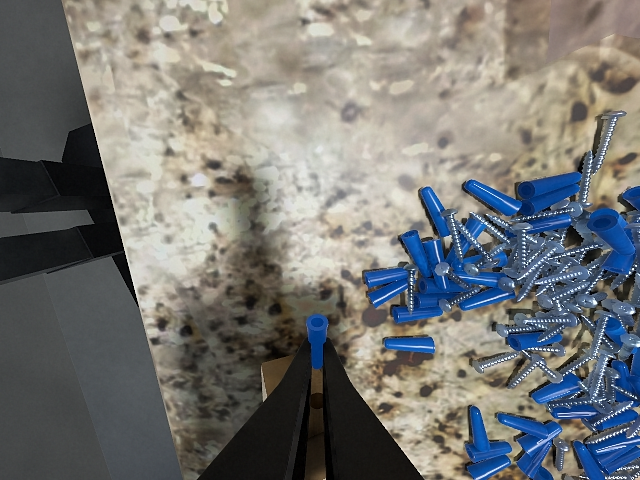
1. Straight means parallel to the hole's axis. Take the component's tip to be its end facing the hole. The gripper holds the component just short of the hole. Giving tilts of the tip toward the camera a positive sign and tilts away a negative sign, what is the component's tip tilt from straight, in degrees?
-14°
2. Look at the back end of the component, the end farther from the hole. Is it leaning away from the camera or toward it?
Toward it
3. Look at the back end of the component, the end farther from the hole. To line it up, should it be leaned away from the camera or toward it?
Away
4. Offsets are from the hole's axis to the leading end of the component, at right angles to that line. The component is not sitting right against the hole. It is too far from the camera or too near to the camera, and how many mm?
Too far from the camera, by 3.0 mm.
